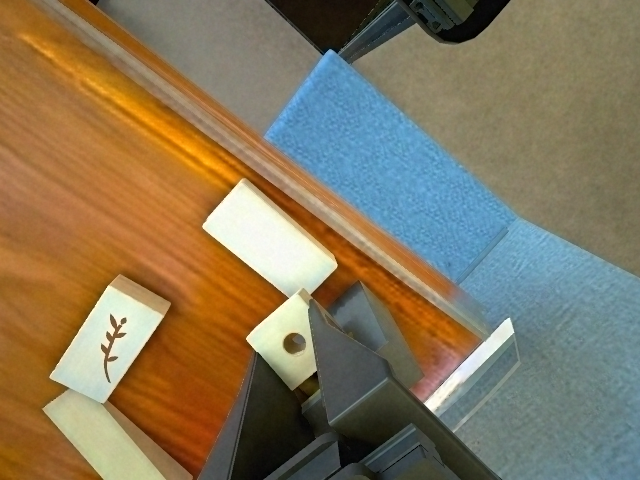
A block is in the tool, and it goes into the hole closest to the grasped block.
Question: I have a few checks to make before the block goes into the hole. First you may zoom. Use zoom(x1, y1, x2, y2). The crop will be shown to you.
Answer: zoom(240, 280, 410, 450)
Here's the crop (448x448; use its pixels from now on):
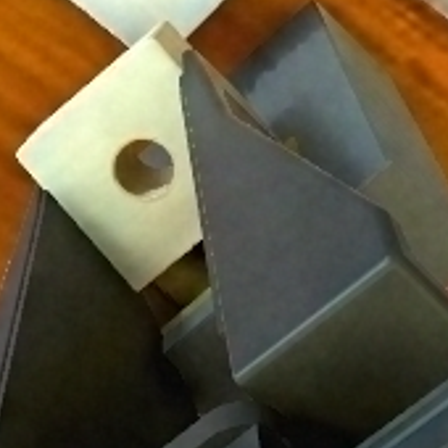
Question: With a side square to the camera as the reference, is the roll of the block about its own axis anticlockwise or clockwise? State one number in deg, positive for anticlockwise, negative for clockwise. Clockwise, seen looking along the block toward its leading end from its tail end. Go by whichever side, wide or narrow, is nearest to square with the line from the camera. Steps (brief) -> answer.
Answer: Across its leading end, its midline runs from (142, 276) to (280, 163)
Square to the camera, that would run from (141, 286) to (277, 157)
So it's rolled about 19° clockwise
Answer: -19
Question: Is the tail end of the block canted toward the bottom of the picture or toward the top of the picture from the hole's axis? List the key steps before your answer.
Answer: Leading end at (210, 220)
30 mm back along its center line: (91, 84)
If it were straight, that would be at (81, 108)
The difference has a component of 26.1 px toward the top of the picture
At about 6.31 px/mm, that's 26.1 / 6.31 = 4.1 mm
Its tail end leans asin(4.1 / 30) = 8° that way, so its leading end points toward the bottom of the picture
Answer: up
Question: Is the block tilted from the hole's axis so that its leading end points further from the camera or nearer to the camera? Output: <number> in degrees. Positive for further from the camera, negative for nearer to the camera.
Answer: -16
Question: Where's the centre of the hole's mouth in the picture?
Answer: (214, 245)
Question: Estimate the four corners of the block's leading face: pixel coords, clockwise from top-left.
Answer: (150, 258), (282, 149), (277, 179), (134, 296)
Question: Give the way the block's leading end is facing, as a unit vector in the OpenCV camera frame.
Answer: [0.66, 0.75, -0.01]
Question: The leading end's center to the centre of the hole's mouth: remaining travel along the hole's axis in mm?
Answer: 3.5 mm
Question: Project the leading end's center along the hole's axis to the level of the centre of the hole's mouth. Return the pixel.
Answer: (224, 233)
